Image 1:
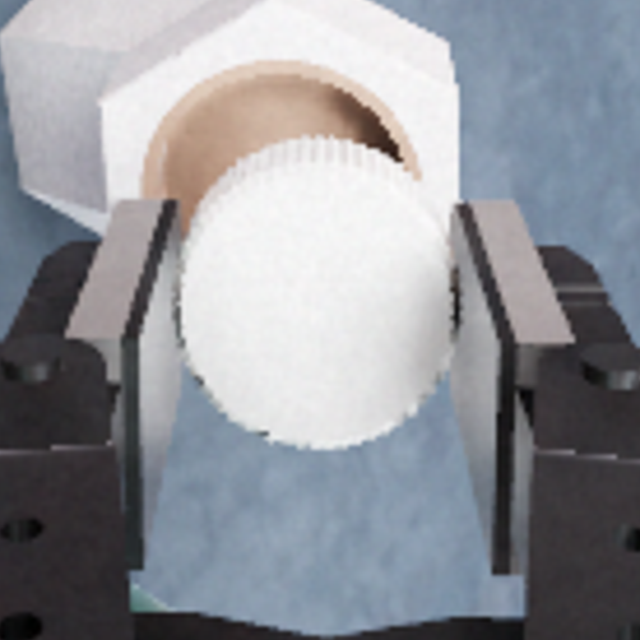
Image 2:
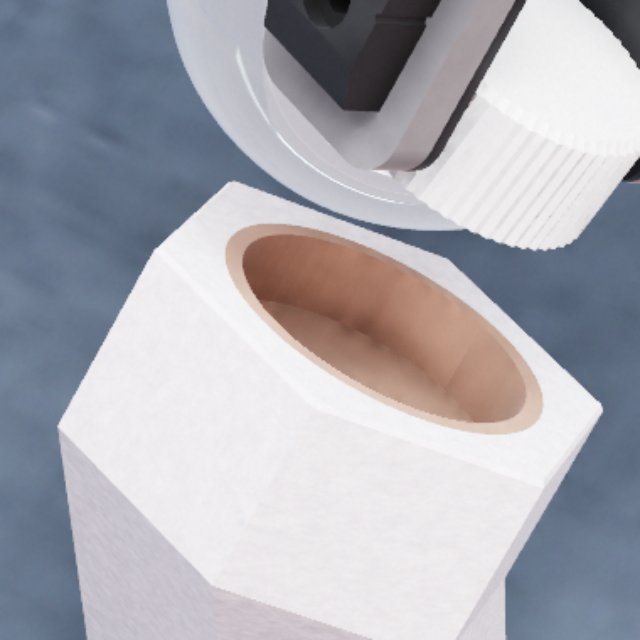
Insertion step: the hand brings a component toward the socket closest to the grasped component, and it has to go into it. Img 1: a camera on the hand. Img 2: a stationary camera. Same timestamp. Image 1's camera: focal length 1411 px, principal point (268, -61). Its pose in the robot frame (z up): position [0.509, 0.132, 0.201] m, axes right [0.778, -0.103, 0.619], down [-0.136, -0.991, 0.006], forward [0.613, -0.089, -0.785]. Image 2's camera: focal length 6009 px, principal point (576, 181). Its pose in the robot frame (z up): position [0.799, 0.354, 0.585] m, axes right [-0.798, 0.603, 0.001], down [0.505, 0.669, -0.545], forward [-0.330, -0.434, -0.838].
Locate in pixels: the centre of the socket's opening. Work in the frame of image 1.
(281, 195)

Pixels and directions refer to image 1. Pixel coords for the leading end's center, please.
(317, 271)

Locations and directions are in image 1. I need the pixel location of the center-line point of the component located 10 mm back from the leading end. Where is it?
(316, 297)

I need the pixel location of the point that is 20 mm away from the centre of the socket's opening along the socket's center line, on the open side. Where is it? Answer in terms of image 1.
(271, 262)

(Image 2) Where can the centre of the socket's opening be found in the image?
(385, 327)

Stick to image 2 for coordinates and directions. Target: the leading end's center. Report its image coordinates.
(458, 141)

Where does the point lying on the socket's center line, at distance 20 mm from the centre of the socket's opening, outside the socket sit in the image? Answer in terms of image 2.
(475, 168)

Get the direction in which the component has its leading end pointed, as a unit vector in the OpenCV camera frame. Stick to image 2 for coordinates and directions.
[-0.55, 0.70, 0.44]

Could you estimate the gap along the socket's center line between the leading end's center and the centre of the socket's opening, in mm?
23

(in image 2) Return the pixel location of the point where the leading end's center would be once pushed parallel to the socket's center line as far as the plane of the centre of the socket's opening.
(352, 328)

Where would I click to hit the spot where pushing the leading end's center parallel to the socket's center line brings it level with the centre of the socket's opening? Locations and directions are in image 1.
(322, 192)

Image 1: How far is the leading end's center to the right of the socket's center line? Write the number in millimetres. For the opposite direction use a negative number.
5

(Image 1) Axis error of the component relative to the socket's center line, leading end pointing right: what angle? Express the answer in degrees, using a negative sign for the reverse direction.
-0.1

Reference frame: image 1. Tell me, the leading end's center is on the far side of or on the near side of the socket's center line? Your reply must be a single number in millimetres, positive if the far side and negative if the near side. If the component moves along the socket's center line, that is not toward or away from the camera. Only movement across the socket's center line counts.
-1

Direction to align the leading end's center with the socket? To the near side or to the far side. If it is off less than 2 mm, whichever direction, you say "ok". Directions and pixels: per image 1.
ok

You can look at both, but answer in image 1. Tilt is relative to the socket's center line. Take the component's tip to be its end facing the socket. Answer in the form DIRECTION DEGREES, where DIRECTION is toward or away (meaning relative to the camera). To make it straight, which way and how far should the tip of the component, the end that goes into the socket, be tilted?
toward 10.1

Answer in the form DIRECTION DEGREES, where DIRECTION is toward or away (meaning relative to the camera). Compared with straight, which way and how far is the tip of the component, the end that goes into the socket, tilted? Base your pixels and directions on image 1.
away 10.1
